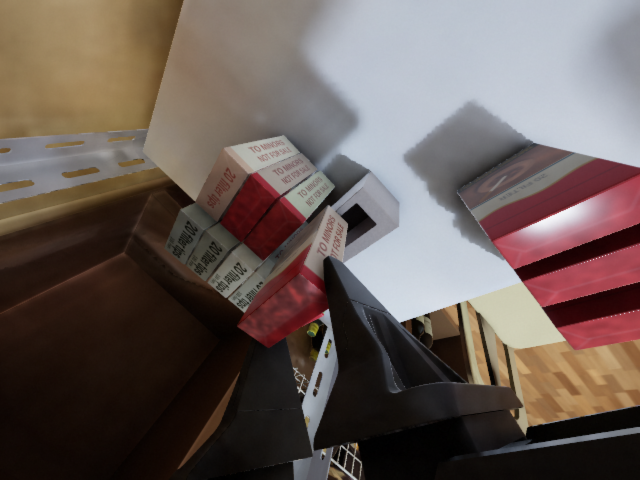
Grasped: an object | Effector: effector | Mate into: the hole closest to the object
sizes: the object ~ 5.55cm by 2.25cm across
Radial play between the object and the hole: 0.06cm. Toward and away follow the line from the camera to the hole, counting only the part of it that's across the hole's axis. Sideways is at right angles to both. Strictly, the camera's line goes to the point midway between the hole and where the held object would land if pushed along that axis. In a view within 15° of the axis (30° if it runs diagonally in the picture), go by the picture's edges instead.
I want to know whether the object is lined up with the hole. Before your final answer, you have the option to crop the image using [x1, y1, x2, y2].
[190, 140, 400, 350]
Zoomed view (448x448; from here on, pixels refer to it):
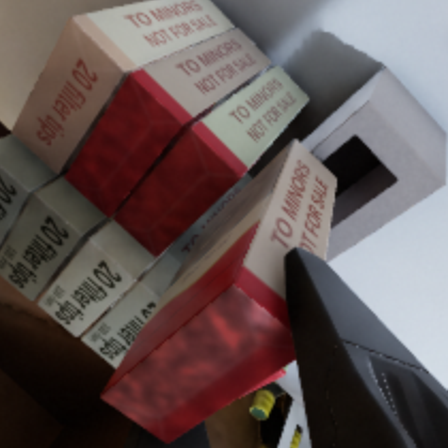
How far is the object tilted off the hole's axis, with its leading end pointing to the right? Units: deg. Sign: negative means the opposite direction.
-6.2
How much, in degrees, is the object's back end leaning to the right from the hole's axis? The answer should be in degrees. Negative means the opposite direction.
+6.2
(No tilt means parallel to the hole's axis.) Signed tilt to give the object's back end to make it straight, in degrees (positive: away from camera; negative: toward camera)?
+5.6°
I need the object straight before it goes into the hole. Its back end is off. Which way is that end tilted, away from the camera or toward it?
Toward the camera.
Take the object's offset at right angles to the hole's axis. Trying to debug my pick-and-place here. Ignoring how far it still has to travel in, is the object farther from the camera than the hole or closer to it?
Farther
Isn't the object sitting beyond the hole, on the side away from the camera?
Yes
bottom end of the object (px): (267, 203)
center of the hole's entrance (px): (322, 200)
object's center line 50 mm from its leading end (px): (236, 278)
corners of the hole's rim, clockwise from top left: (257, 216), (355, 133), (399, 180), (295, 254)
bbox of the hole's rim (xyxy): [257, 133, 399, 254]
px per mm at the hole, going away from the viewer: 2.2
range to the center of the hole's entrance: 18.0 cm
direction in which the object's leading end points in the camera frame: [0.17, -0.47, 0.86]
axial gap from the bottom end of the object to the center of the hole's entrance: 0.66 cm
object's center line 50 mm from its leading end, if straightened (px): (214, 280)
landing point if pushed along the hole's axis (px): (273, 195)
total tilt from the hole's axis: 8.3°
